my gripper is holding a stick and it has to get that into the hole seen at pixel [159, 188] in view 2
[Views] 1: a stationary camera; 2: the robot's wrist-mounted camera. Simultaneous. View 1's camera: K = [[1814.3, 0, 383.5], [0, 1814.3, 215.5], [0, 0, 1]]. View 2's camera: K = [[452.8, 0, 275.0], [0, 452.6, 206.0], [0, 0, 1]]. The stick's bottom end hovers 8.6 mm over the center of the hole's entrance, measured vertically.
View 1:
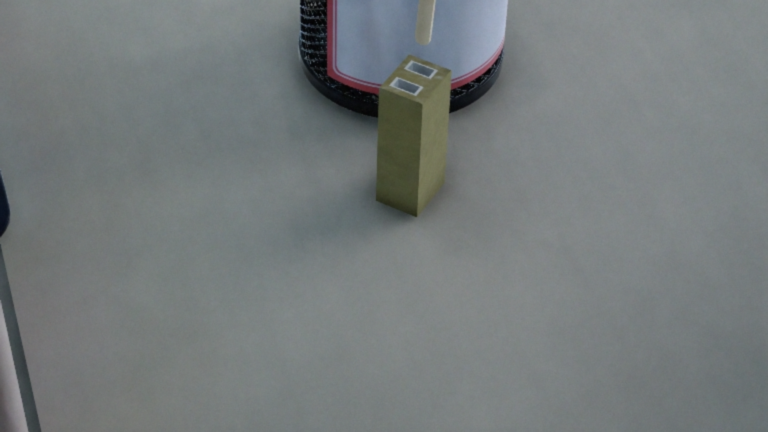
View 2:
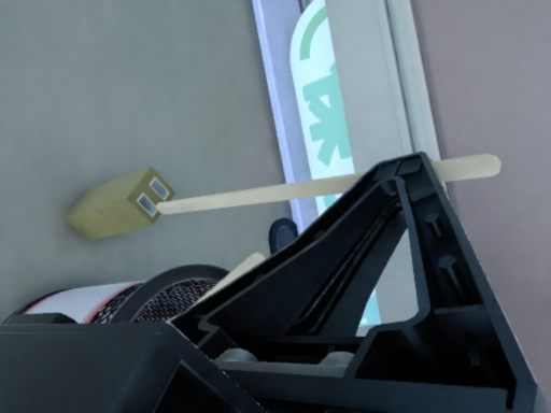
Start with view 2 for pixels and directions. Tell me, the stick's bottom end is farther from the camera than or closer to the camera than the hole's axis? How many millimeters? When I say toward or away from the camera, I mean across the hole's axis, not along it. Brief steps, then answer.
View 2: leading end at (158, 209), hole at (159, 188)
View 1: leading end at (422, 44), hole at (406, 86)
Let g be the gap along the axis, d the offset away from view 2's camera, and s the offset downward in view 2
s ≈ 8.5 mm
In view 2 it looks -3.2 mm out along the axis: 0.63 g + 0.77 d - 0.02 s = -3.2
In view 1 it looks 15.0 mm out along the axis: 0.76 g - 0.33 d + 0.55 s = 15.0
Solving: g = 8.8 mm, d = -11.1 mm
Answer: 11.1 mm closer

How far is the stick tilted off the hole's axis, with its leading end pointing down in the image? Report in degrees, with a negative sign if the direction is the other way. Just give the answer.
-4

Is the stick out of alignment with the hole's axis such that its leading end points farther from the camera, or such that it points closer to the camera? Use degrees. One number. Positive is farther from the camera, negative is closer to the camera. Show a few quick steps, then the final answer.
Leading end at (158, 209)
50 mm back along its center line: (234, 198)
If it were straight, that would be at (242, 186)
The difference has a component of 10.2 px closer to the camera
At about 1.83 px/mm, that's 10.2 / 1.83 = 5.6 mm
Its rear end leans asin(5.6 / 50) = 6° that way, so its leading end points farther from the camera
Answer: 6

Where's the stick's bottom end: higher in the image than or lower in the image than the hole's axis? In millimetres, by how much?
8.5 mm lower
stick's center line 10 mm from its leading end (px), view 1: (424, 20)
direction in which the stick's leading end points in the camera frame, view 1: [-0.09, 0.79, 0.61]
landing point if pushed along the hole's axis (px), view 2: (146, 212)
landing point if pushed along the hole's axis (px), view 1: (421, 63)

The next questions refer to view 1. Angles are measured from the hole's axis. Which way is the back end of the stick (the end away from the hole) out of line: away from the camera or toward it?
Away from the camera
